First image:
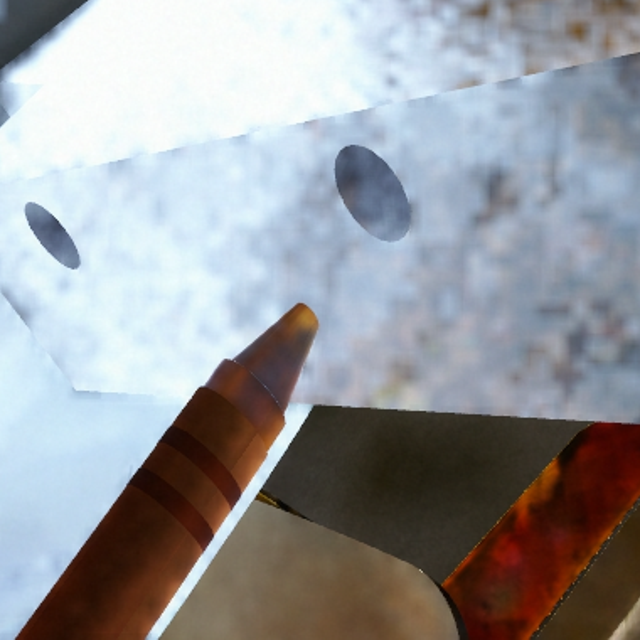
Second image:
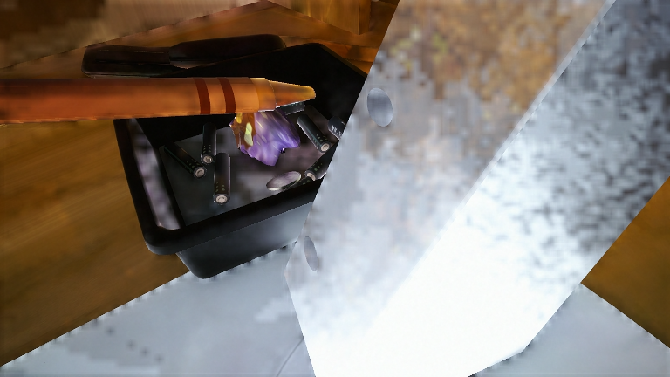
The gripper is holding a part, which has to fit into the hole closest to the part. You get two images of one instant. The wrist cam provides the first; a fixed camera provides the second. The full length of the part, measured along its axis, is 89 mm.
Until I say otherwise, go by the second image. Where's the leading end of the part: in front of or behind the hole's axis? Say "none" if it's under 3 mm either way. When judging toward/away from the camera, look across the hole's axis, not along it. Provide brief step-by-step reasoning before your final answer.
The second image: leading end at (312, 92), hole at (379, 106)
The first image: leading end at (309, 314), hole at (372, 195)
Let g be the gap along the axis, d the offset away from the second image's camera, and s the offset downward in the second image
s ≈ -0.2 mm
In the second image it looks 16.0 mm out along the axis: 0.83 g + 0.56 d = 16.0
In the first image it looks 0.6 mm across the axis (right is positive): -0.93 d - 0.38 s = 0.6
Solving: g = 19.7 mm, d = -0.6 mm
So: none
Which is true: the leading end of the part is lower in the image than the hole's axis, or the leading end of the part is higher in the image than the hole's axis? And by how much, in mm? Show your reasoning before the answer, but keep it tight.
Leading end at (312, 92), hole at (379, 106)
Gap along the axis ≈ 19.7 mm
Pushed straight in, it lands at (380, 106)
Its miss has a component of 0.7 px toward the top of the picture
Scale that way ≈ 3.91 px/mm
Offset = 0.7 / 3.91 = 0.2 mm
So: higher, 0.2 mm
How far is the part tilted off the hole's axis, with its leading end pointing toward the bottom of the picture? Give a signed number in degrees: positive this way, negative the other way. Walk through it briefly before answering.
Leading end at (312, 92)
50 mm back along its center line: (54, 99)
If it were straight, that would be at (48, 39)
The difference has a component of 58.1 px toward the bottom of the picture
At about 5.91 px/mm, that's 58.1 / 5.91 = 9.8 mm
Its rear end leans asin(9.8 / 50) = 11° that way, so its leading end points toward the top of the picture
So: -11
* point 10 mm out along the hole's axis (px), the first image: (339, 250)
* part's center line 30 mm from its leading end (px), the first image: (142, 553)
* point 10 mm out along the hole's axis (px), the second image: (346, 100)
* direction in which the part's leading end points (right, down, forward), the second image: [0.89, -0.14, 0.43]
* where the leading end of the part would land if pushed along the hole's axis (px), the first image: (376, 197)
